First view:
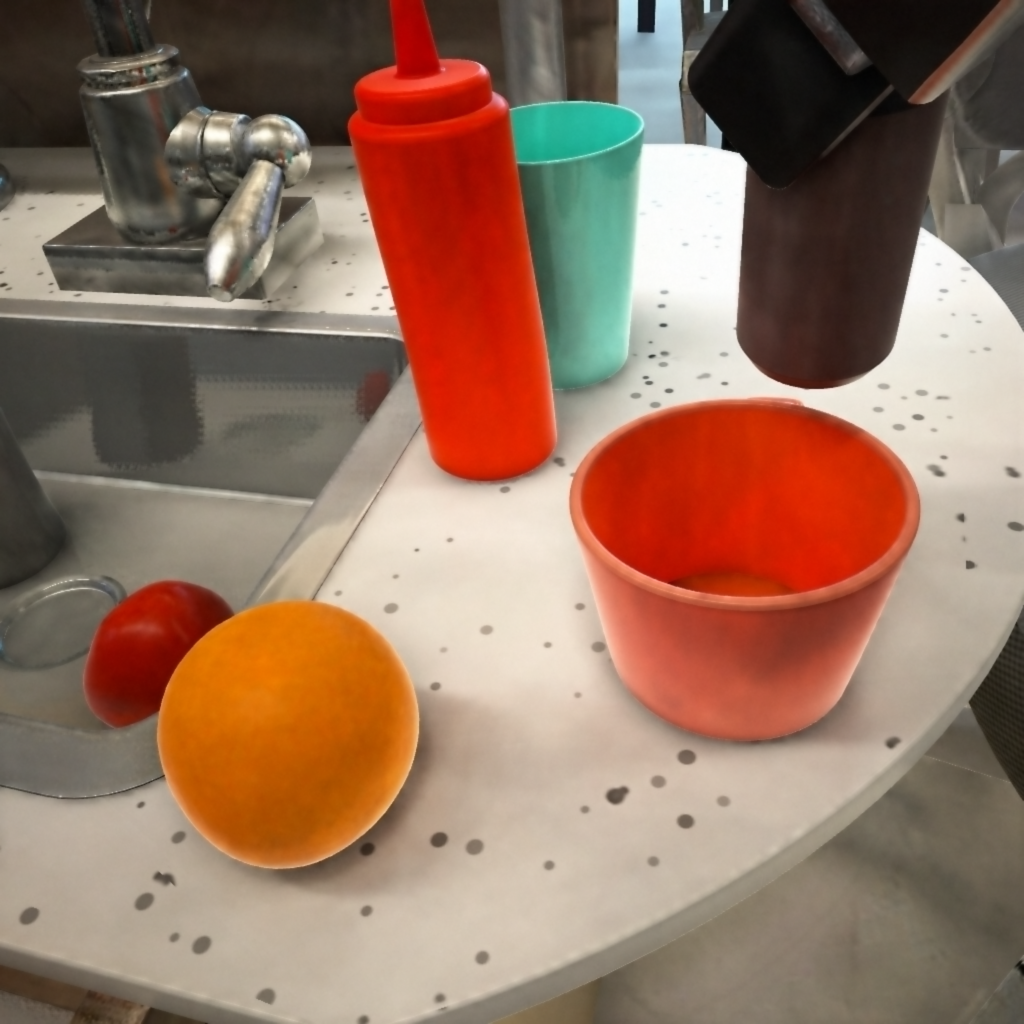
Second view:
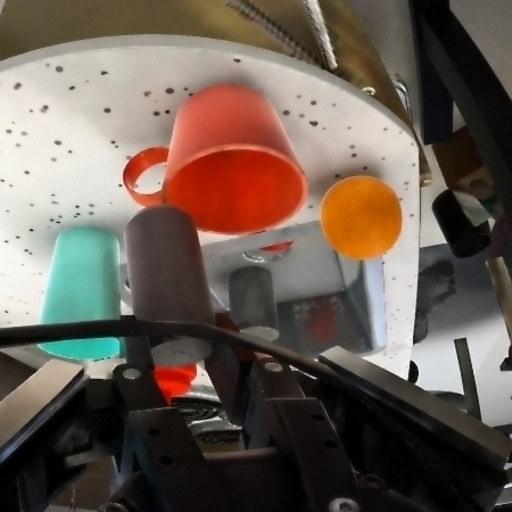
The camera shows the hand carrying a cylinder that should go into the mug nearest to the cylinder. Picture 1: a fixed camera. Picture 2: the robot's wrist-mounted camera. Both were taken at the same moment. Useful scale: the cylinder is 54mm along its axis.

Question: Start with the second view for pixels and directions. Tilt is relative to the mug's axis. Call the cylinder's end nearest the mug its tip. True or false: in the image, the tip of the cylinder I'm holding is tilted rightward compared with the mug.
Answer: False
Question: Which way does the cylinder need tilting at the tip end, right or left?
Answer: Right
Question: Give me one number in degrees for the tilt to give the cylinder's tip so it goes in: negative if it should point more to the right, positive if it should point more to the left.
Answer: -8°
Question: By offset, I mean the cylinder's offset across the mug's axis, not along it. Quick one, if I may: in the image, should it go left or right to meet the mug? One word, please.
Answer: right
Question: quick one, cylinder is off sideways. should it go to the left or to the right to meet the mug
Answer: to the right
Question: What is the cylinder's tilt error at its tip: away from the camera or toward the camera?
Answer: The tip is off by 4° away from the camera.
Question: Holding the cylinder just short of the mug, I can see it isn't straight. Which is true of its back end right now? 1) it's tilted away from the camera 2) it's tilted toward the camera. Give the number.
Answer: 2
